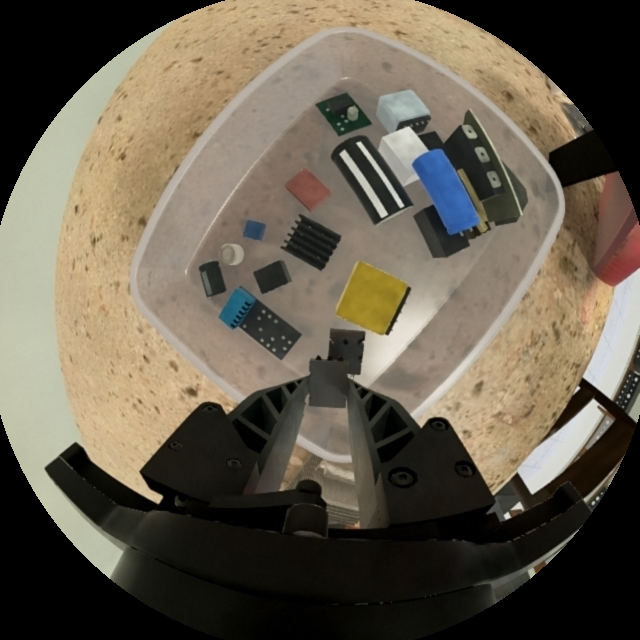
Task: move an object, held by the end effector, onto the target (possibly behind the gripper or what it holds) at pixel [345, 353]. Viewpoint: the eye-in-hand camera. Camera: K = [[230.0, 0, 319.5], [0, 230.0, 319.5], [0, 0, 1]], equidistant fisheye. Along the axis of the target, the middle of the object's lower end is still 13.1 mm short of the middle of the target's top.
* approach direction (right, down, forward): [0.10, -0.24, 0.97]

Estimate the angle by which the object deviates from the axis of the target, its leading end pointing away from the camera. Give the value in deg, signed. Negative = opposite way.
6
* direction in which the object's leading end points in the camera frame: [0.08, -0.13, 0.99]
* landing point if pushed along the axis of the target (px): [330, 371]

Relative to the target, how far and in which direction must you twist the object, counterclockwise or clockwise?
Twist it 2° clockwise.

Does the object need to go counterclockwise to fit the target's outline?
No
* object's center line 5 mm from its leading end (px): [328, 385]
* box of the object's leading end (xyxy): [309, 358, 348, 404]
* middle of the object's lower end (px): [328, 382]
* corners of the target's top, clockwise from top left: [329, 330], [366, 333], [360, 375], [326, 372]
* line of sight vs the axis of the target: 22°

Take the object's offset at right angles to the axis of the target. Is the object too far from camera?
Yes

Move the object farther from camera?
No
